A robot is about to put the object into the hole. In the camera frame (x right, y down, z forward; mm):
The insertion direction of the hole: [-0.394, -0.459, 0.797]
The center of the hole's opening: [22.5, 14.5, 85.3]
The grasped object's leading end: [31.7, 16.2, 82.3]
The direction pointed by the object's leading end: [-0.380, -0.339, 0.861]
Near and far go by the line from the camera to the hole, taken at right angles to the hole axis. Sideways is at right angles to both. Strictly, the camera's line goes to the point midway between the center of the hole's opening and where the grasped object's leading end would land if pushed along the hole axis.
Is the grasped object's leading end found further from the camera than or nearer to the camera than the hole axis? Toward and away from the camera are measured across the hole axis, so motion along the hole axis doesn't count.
Further
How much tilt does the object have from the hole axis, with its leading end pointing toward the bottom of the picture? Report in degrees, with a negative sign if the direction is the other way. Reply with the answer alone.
5
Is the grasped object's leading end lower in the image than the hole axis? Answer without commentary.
No
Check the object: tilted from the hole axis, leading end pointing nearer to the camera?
No
